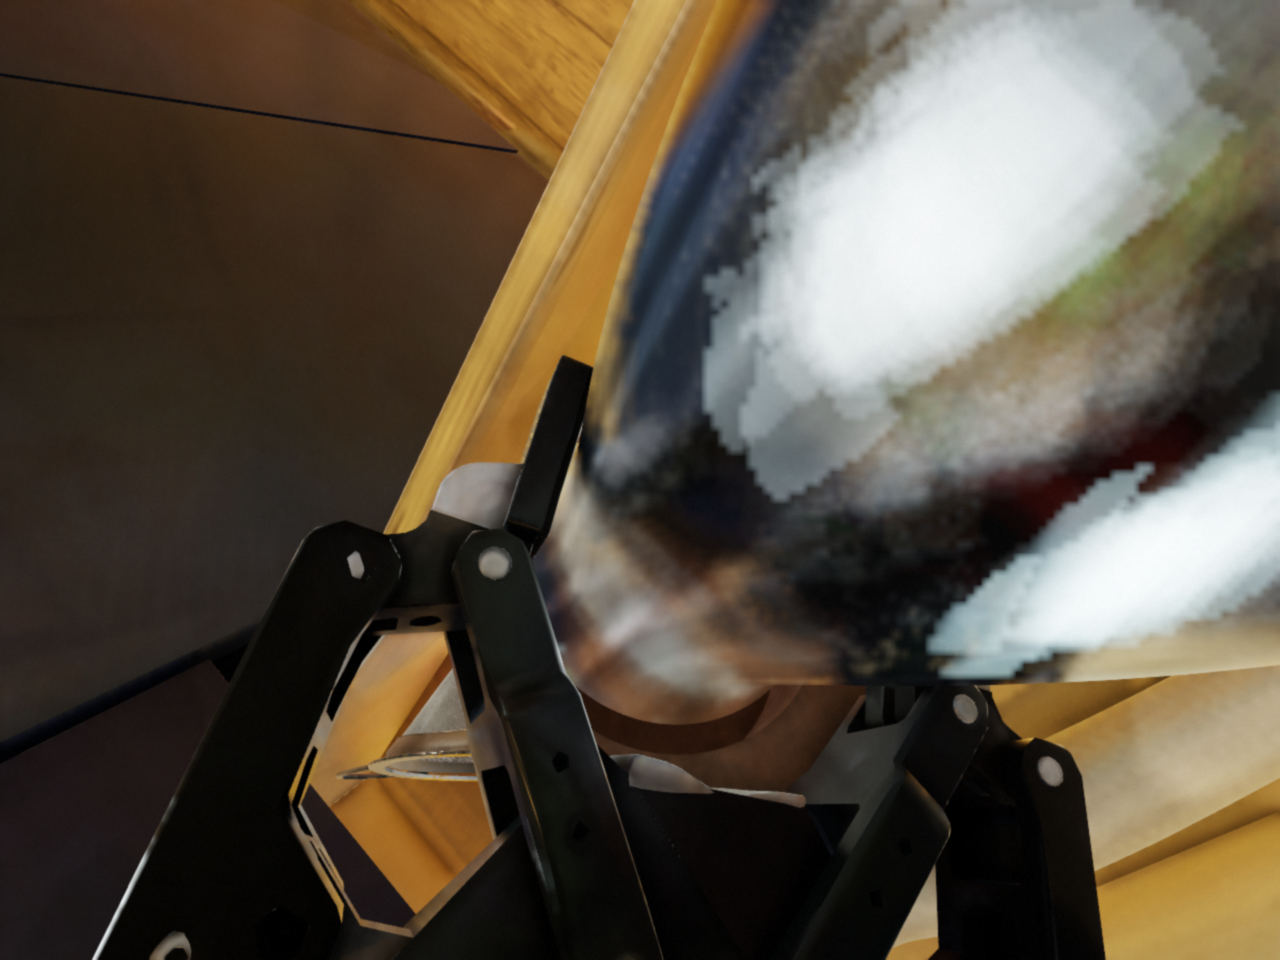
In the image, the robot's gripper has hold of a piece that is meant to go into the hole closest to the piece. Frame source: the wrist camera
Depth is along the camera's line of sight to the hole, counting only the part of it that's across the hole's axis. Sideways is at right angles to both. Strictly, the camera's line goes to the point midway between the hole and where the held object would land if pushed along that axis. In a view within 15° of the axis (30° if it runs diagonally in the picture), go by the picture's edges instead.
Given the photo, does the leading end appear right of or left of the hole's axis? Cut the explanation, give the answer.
left
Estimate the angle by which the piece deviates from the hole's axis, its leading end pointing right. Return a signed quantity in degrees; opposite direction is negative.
-11
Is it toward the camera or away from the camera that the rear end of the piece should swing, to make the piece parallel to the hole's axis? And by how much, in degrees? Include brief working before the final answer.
Leading end at [675, 559]
50 mm back along its center line: [768, 484]
If it were straight, that would be at [728, 444]
The difference has a component of 16.1 px toward the camera
At about 4.4 px/mm, that's 16.1 / 4.4 = 3.7 mm
Its rear end leans asin(3.7 / 50) = 4° that way, so its leading end points away from the camera
Answer: away, 4°
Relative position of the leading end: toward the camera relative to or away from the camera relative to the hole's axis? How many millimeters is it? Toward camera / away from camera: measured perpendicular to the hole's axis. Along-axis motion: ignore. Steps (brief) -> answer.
Leading end at [675, 559], hole at [674, 592]
Gap along the axis ≈ 11.8 mm
Pushed straight in, it lands at [667, 578]
Its miss has a component of 9.4 px away from the camera
Scale that way ≈ 3.54 px/mm
Offset = 9.4 / 3.54 = 2.7 mm
Answer: away, 2.7 mm
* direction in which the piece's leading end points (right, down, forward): [-0.29, 0.37, 0.88]
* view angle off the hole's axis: 25°
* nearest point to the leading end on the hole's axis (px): [683, 574]
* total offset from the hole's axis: 4.2 mm
